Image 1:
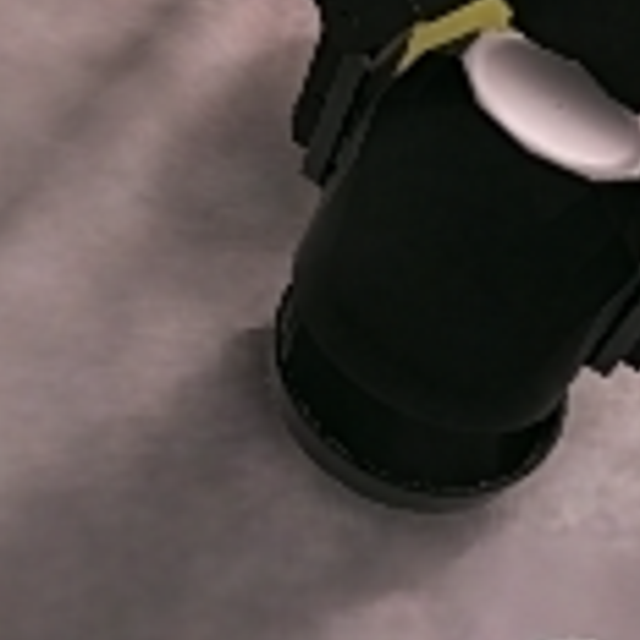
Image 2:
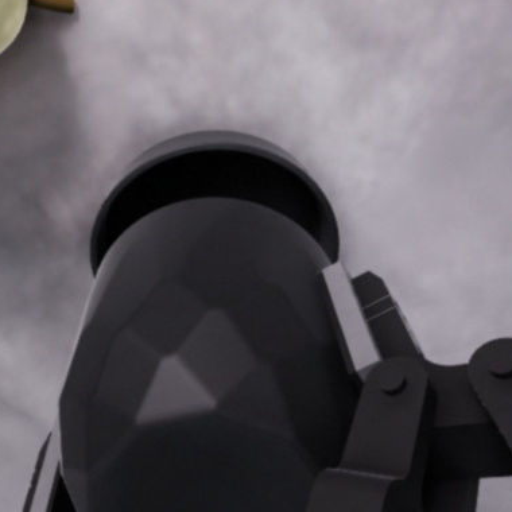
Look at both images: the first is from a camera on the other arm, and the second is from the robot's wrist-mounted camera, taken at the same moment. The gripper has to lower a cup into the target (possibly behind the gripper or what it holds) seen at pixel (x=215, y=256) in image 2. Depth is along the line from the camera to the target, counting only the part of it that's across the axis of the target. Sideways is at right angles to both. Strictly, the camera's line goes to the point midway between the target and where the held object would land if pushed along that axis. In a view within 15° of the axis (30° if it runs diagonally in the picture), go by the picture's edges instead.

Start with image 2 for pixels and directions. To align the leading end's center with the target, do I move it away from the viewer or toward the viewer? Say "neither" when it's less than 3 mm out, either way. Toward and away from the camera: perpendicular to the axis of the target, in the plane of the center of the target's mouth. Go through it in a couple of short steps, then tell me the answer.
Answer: Image 2: leading end at [216, 313], target at [215, 256]
Image 1: leading end at [437, 314], target at [427, 360]
Let g be the gap along the axis, d the offset away from image 2's camera, and s the offset to the right in image 2
s ≈ -1.4 mm
In image 2 it looks 16.7 mm out along the axis: 0.59 g + 0.81 d = 16.7
In image 1 it looks 11.2 mm out along the axis: 0.63 g - 0.66 d - 0.4 s = 11.2
Solving: g = 21.8 mm, d = 4.7 mm
Answer: Toward
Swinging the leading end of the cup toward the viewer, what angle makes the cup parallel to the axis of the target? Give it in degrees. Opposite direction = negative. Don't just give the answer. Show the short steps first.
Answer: If it were straight, the cup would be seen about 41° from end-on
It's seen about 33° from end-on
Its back end leans 41 - 33 = 8° toward the viewer, so its leading end points away from the viewer
Answer: 8
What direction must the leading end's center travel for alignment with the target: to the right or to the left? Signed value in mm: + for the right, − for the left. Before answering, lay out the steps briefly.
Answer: Leading end at [216, 313], target at [215, 256]
Gap along the axis ≈ 21.9 mm
Pushed straight in, it lands at [212, 268]
Its miss has a component of 4.1 px to the left
Scale that way ≈ 3.0 px/mm
Offset = 4.1 / 3.0 = 1.4 mm
Answer: 1.4
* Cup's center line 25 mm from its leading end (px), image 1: [478, 244]
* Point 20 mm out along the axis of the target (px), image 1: [452, 317]
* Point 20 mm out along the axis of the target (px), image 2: [219, 296]
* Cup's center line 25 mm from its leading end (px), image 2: [214, 368]
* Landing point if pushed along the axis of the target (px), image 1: [411, 362]
